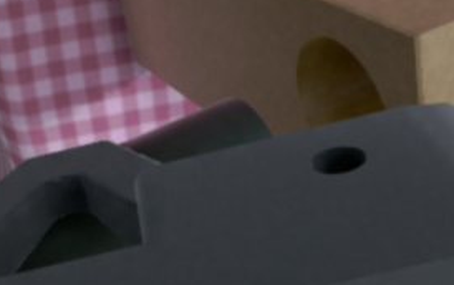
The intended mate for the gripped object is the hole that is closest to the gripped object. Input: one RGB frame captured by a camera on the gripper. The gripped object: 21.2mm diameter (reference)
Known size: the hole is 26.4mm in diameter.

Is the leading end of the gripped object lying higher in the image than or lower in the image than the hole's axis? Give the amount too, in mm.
lower, 1.7 mm

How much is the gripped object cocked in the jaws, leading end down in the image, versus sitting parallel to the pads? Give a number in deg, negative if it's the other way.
0

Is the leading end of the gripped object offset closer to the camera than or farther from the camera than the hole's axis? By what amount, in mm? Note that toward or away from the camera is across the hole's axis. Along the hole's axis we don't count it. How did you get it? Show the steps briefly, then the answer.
Leading end at [253, 158], hole at [341, 111]
Gap along the axis ≈ 19.0 mm
Pushed straight in, it lands at [353, 116]
Its miss has a component of 9.2 px closer to the camera
Scale that way ≈ 2.96 px/mm
Offset = 9.2 / 2.96 = 3.1 mm
Final answer: closer, 3.1 mm

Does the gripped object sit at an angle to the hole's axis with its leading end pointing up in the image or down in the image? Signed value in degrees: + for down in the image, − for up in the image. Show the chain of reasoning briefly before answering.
Leading end at [253, 158]
30 mm back along its center line: [85, 233]
If it were straight, that would be at [83, 230]
The difference has a component of 3.7 px down in the image
At about 6.57 px/mm, that's 3.7 / 6.57 = 0.6 mm
Its back end leans asin(0.6 / 30) = 1° that way, so its leading end points up in the image
Final answer: -1

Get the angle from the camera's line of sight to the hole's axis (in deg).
62°

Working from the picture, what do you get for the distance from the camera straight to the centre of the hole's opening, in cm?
16.7 cm

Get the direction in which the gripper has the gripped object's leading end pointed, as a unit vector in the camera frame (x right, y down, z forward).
[0.90, -0.38, 0.23]

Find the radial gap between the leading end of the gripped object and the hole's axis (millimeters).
3.5 mm
